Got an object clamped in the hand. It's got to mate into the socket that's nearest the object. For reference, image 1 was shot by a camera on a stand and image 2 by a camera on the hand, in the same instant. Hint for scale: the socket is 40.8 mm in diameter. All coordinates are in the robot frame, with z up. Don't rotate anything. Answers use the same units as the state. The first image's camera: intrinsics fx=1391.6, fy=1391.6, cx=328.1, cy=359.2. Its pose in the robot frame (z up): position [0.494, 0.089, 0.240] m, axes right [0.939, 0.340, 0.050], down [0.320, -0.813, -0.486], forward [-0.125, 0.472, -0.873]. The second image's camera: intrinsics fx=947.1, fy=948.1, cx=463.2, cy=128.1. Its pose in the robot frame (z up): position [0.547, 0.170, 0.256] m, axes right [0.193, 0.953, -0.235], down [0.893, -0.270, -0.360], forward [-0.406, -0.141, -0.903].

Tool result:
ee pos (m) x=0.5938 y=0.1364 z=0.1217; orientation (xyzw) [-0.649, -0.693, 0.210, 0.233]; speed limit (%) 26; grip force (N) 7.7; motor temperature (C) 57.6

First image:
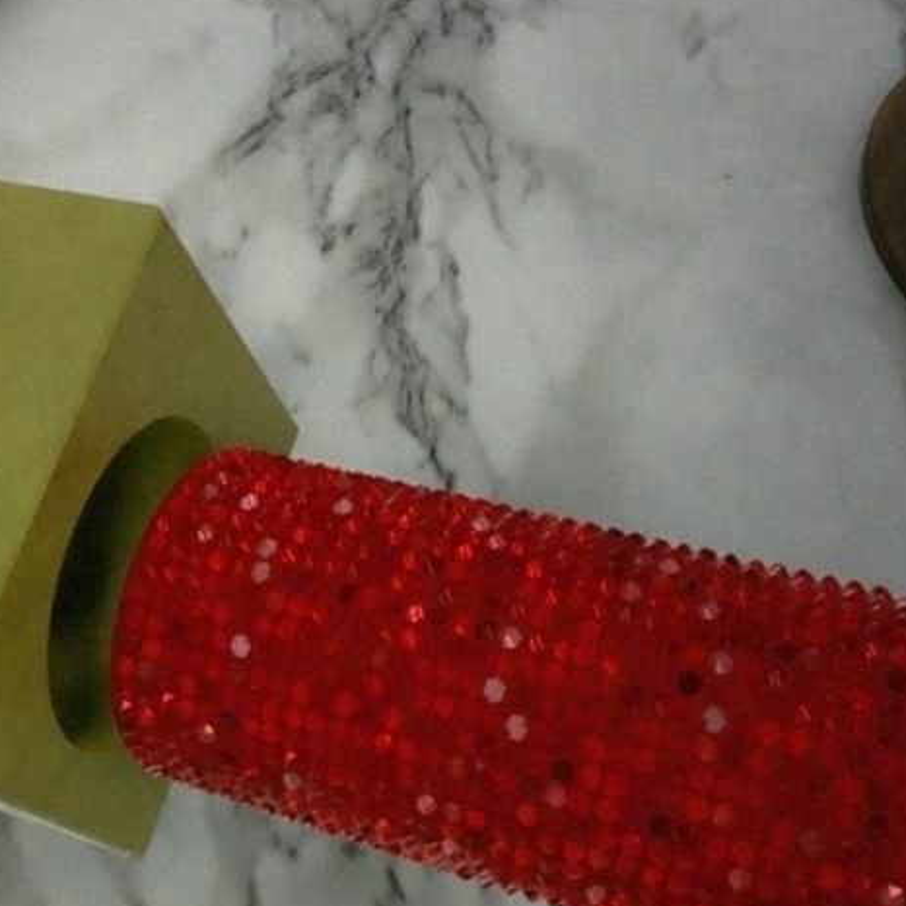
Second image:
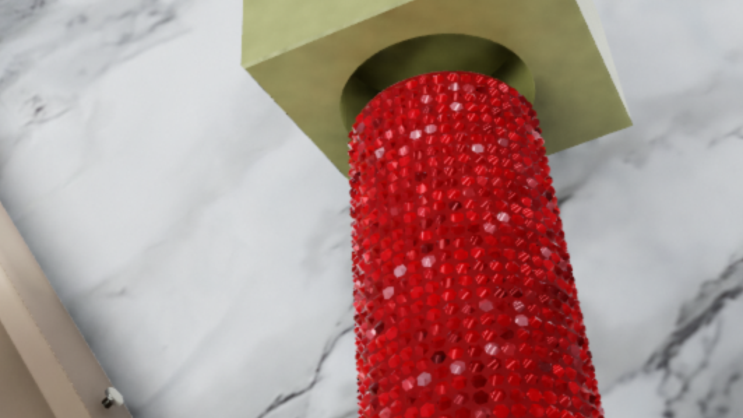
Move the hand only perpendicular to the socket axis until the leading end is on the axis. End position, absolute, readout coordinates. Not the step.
x=0.5932 y=0.1367 z=0.1238
